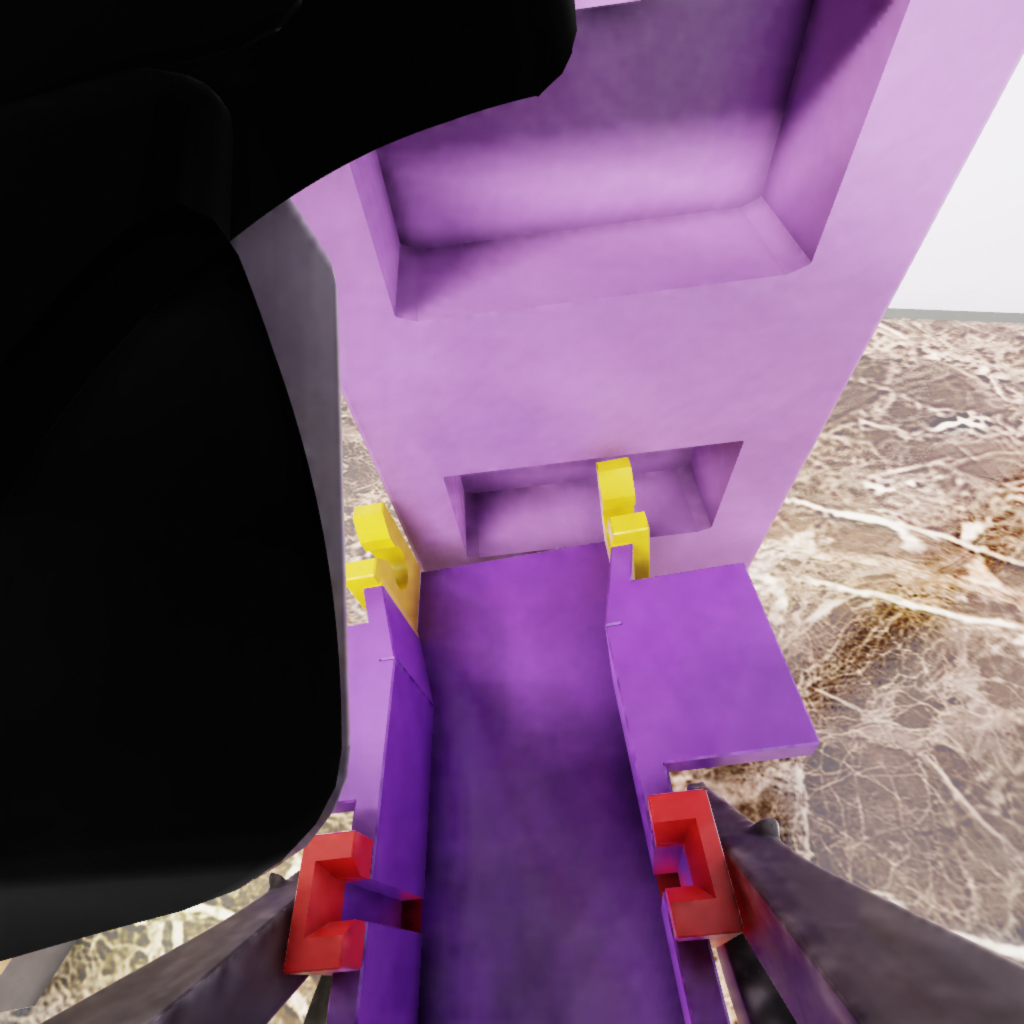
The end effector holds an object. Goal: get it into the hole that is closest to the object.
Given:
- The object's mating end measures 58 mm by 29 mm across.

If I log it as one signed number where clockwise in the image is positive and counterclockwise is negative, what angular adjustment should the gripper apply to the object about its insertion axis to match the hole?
6°
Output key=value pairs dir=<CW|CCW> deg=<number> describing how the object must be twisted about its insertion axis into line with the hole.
dir=CW deg=6
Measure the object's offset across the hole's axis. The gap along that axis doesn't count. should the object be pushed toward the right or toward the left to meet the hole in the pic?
toward the right
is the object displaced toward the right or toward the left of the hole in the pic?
toward the left
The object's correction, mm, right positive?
21 mm
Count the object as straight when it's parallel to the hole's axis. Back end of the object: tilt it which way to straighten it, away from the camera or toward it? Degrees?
Away from the camera, 6°
